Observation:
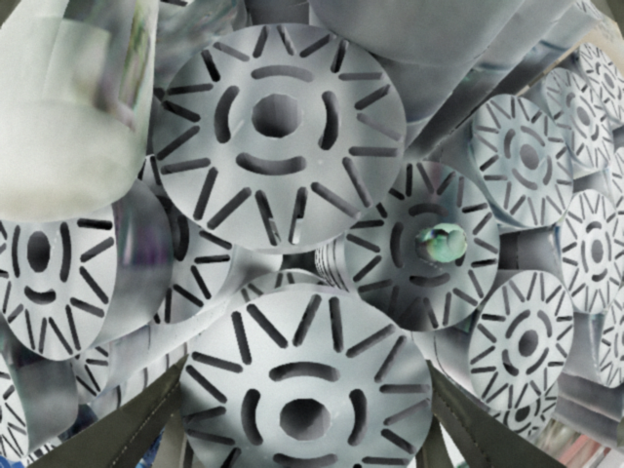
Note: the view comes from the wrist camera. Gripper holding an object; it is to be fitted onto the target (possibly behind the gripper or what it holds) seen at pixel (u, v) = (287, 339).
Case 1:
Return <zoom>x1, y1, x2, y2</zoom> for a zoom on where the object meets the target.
<zoom>160, 128, 500, 468</zoom>
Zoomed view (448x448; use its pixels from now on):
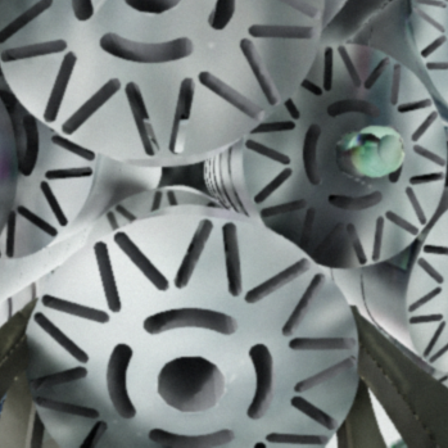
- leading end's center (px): [193, 323]
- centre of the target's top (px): [167, 279]
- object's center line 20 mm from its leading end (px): [192, 348]
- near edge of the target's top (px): [179, 188]
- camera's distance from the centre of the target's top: 16.6 cm
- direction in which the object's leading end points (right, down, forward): [0.00, 0.11, 0.99]
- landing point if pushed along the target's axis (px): [193, 287]

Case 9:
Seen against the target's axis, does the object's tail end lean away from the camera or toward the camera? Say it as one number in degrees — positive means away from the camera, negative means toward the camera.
-1

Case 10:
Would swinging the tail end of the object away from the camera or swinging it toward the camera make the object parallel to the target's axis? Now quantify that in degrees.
1° away

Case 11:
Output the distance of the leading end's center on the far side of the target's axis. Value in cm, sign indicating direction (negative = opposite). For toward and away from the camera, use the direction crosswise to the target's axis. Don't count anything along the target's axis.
+0.23

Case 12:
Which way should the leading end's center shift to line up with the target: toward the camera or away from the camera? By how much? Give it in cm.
0.23 cm toward
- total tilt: 1°
